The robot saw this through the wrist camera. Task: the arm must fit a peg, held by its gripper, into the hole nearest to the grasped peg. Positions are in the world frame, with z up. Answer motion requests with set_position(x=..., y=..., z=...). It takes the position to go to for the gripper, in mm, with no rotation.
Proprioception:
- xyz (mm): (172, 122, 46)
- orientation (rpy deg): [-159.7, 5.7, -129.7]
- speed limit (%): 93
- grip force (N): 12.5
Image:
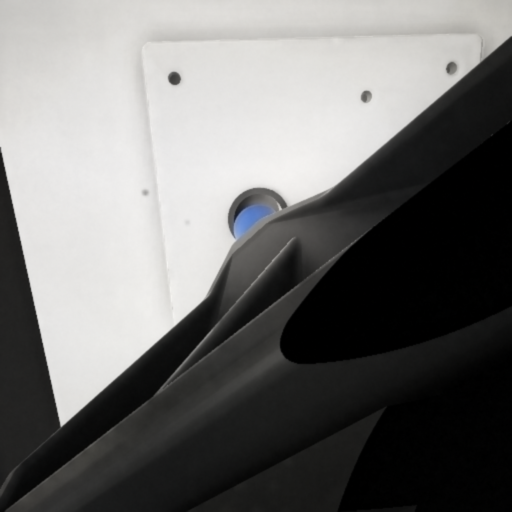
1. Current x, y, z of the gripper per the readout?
(172, 122, 46)
